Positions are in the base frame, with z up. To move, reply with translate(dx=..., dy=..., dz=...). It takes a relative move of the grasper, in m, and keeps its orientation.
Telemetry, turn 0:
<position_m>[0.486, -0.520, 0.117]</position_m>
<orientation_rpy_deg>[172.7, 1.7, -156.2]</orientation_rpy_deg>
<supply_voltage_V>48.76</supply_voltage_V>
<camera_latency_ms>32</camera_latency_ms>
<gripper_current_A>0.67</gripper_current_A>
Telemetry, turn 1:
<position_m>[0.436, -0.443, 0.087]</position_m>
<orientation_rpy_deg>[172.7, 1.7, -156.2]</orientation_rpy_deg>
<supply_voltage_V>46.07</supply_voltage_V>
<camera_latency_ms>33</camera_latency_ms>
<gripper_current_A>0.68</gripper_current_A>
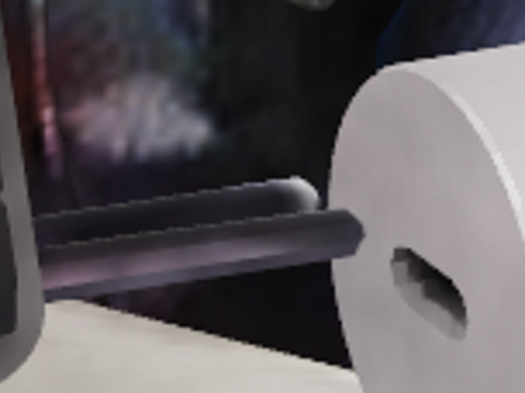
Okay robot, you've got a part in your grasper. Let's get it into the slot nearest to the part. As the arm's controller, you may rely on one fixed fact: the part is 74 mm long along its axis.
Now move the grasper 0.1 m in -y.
translate(dx=0.000, dy=-0.100, dz=0.000)

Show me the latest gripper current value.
0.68 A
